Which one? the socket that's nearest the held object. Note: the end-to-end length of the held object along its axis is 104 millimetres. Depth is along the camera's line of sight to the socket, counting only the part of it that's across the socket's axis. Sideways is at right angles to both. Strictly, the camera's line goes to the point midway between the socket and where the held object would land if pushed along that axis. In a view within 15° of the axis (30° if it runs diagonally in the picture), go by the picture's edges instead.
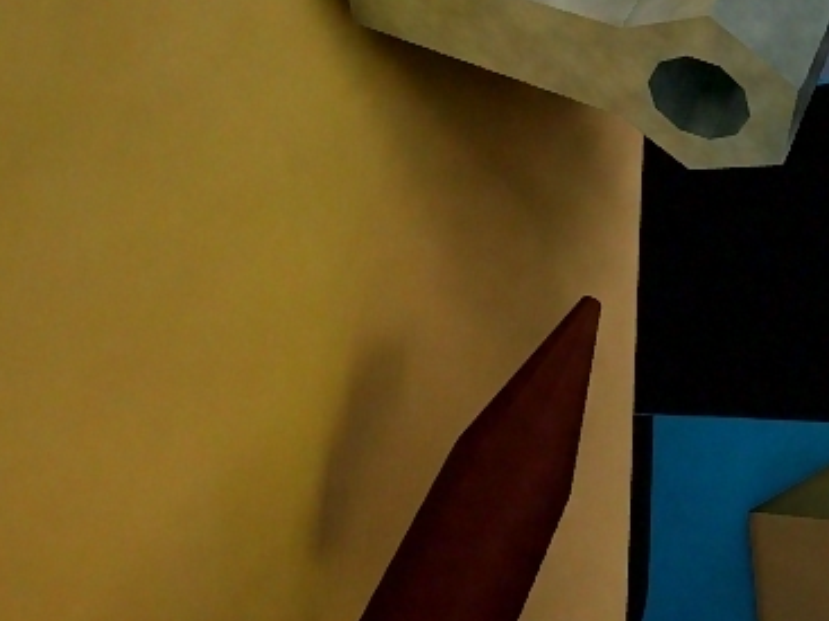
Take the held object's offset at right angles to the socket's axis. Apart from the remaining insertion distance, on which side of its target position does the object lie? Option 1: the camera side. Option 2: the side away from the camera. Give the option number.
1
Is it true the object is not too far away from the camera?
Yes
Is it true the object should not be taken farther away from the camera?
No
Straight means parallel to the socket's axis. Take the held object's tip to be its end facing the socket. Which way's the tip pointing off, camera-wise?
Away from the camera.
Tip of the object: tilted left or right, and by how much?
Left by 2°
